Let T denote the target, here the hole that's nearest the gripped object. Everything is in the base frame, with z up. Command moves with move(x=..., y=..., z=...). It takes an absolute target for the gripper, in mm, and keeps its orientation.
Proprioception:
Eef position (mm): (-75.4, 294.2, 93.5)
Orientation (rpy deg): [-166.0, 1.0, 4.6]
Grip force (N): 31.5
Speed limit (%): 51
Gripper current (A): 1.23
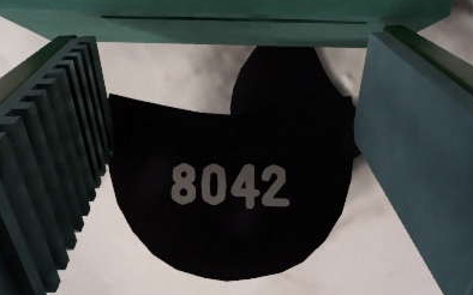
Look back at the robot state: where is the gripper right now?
(-75.4, 294.2, 93.5)
